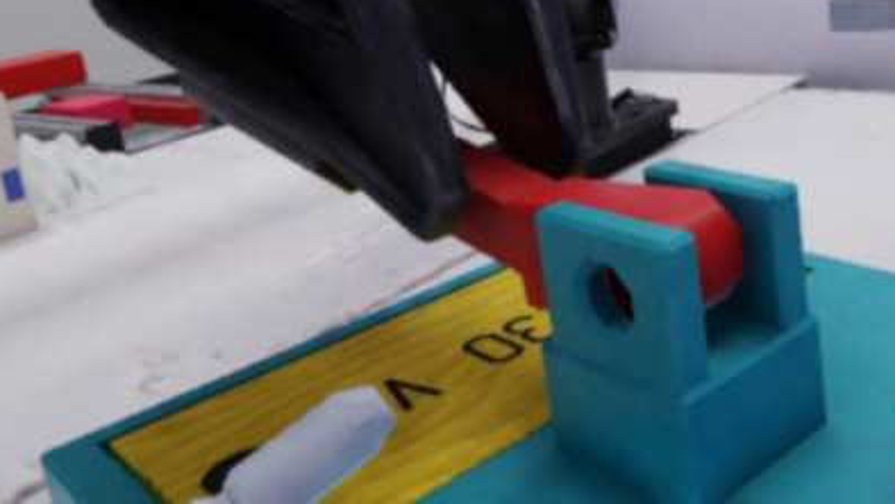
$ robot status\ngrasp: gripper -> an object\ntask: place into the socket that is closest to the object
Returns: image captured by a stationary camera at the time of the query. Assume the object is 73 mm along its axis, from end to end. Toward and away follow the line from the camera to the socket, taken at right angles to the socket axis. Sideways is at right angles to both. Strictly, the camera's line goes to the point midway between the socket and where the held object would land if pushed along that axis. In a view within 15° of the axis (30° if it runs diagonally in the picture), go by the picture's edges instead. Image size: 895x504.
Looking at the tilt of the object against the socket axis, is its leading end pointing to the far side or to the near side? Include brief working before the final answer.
If it were straight, the object would be seen about 69° from end-on
It's seen about 89° from end-on
Its tail end leans 89 - 69 = 20° to the far side, so its leading end points to the near side
Answer: near side
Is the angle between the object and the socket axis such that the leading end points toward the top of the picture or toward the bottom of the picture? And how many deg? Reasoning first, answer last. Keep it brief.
Leading end at [384, 400]
10 mm back along its center line: [307, 459]
If it were straight, that would be at [302, 441]
The difference has a component of 19.3 px toward the bottom of the picture
At about 9.07 px/mm, that's 19.3 / 9.07 = 2.1 mm
Its tail end leans asin(2.1 / 10) = 12° that way, so its leading end points toward the top of the picture
Answer: up, 12°
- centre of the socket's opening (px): [603, 301]
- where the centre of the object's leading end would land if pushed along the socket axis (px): [599, 295]
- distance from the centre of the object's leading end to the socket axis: 1.0 mm
